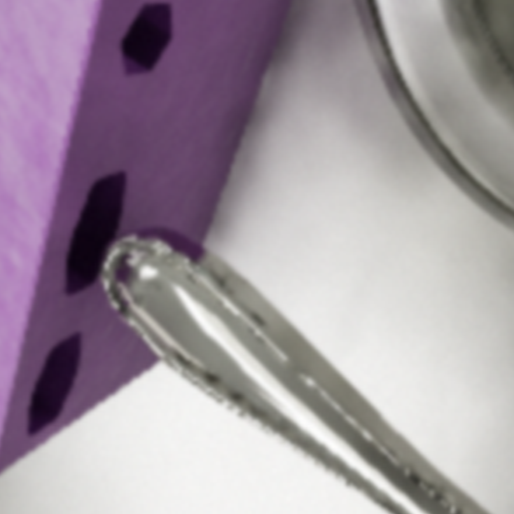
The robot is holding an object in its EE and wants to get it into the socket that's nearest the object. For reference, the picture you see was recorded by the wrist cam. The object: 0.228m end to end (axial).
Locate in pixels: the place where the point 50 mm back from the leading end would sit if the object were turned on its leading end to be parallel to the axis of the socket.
(378, 411)

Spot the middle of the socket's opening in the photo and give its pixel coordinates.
(95, 235)

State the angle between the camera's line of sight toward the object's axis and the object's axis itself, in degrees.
62°

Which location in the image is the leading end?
(115, 249)

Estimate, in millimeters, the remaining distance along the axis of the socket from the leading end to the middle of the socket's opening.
3.4 mm

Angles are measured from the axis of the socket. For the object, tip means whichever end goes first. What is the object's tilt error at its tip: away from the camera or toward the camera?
The tip is off by 4° away from the camera.

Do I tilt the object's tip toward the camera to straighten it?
Yes.

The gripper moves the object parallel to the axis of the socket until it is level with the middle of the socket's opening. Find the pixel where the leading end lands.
(96, 237)
